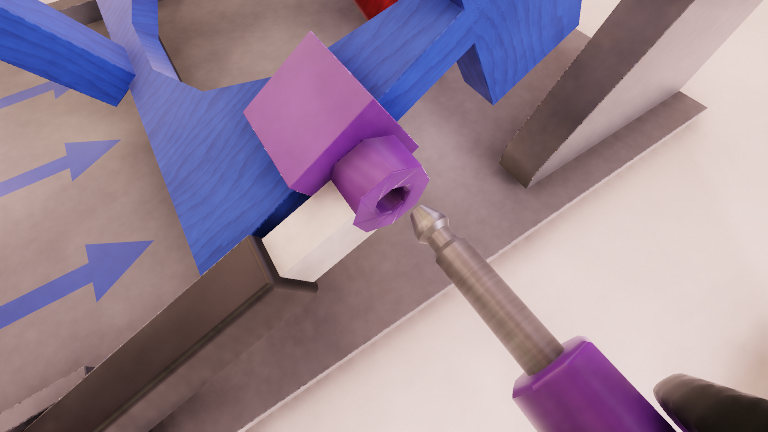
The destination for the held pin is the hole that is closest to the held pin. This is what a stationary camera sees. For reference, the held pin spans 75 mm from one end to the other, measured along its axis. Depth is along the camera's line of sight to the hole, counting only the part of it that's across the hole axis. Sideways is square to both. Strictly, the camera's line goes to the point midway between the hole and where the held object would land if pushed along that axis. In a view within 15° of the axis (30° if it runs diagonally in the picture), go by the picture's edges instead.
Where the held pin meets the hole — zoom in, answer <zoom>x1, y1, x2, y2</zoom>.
<zoom>310, 120, 540, 350</zoom>
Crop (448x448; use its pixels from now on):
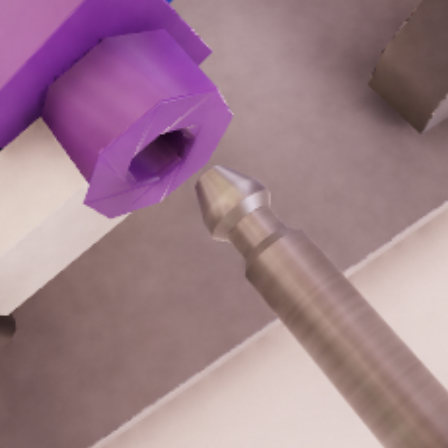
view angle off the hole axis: 65.1 deg

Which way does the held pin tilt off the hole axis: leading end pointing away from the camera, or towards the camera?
away
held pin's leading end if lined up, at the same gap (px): (197, 205)
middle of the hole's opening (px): (159, 158)

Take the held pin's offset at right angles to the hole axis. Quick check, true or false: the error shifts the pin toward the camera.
True
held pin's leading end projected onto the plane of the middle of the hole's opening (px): (167, 127)
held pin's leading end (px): (208, 176)
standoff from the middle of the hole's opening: 8.2 mm
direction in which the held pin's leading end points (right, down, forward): [-0.56, -0.71, 0.43]
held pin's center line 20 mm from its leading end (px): (326, 315)
